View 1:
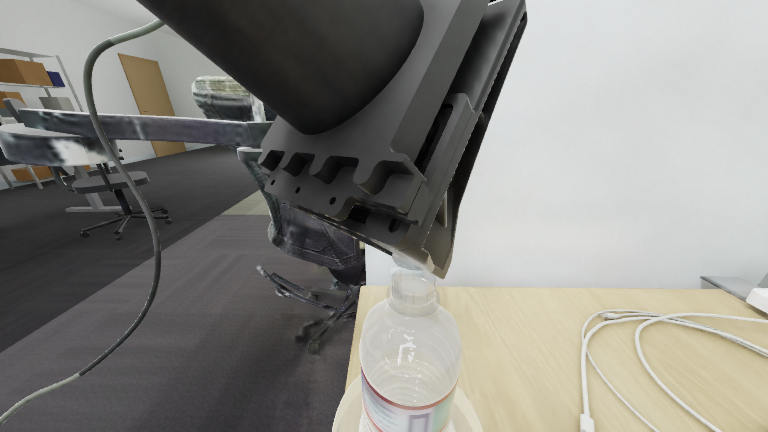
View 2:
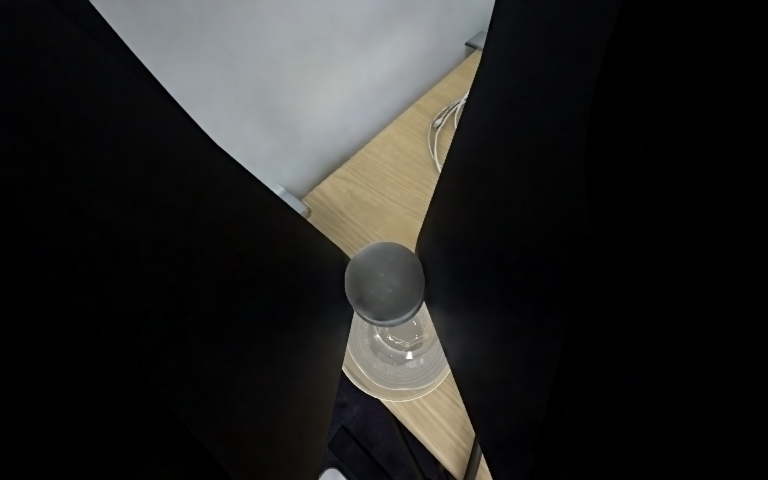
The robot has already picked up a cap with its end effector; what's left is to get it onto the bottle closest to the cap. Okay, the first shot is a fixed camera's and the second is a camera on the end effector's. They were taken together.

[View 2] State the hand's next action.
Tilt the cap's top 4° to the right, pivoting on its leading end. Move the cap 8 mm to the right and 10 mm toward the bottom of the picture. Then push it straight on.
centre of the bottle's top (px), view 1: (414, 279)
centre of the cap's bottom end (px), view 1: (416, 257)
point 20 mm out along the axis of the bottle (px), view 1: (415, 247)
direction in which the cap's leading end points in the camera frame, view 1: [0.04, 0.94, 0.35]
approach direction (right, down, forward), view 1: [0.00, 0.91, 0.40]
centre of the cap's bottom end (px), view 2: (386, 286)
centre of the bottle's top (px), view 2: (406, 315)
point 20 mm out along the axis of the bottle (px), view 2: (411, 307)
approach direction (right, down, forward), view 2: [0.02, 0.41, 0.91]
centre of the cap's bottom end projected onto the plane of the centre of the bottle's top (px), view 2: (386, 289)
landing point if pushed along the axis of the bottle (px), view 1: (416, 266)
